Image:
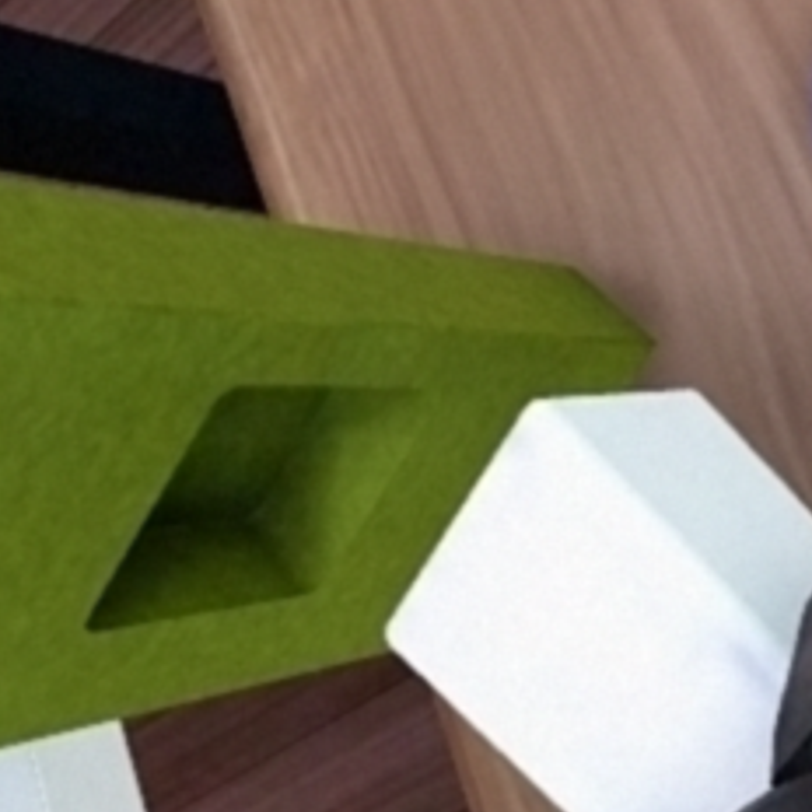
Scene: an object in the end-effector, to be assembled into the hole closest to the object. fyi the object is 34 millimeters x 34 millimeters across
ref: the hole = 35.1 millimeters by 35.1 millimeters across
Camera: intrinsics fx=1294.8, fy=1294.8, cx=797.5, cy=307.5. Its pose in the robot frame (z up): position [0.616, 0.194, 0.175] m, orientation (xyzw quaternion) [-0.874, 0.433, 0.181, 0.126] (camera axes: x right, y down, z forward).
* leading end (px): [545, 500]
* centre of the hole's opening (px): [277, 501]
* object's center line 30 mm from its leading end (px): [723, 681]
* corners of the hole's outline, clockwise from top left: [224, 385], [448, 387], [318, 592], [77, 635]
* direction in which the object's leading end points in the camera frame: [-0.71, -0.60, 0.36]
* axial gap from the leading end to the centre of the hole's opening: 24.4 mm
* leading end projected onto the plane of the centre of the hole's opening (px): [419, 373]

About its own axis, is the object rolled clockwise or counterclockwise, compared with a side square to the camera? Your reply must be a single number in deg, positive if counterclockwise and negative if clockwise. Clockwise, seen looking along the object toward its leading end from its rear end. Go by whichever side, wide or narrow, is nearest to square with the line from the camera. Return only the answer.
30

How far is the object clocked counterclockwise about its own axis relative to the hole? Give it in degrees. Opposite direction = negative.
2

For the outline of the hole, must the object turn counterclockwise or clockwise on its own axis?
clockwise

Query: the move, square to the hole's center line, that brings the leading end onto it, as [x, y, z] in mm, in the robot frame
[-19.8, 0.0, 10.5]

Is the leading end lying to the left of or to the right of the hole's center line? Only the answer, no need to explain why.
right

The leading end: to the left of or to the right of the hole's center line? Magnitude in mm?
right, 22.3 mm

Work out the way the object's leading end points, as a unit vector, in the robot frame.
[0.01, 1.00, 0.02]

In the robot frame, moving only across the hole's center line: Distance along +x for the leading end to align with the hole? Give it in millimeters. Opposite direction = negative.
-19.8

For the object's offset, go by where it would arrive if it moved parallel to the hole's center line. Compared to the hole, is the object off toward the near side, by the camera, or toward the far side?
Toward the near side, 1.7 mm.

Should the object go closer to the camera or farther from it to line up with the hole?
Farther

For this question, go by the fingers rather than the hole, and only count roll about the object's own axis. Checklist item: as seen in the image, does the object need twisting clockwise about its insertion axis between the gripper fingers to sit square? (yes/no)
Yes

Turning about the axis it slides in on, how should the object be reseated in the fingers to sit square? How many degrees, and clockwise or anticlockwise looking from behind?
8 degrees clockwise

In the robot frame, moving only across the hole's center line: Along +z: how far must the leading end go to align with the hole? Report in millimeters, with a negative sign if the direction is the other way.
10.5
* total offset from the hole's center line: 22.4 mm
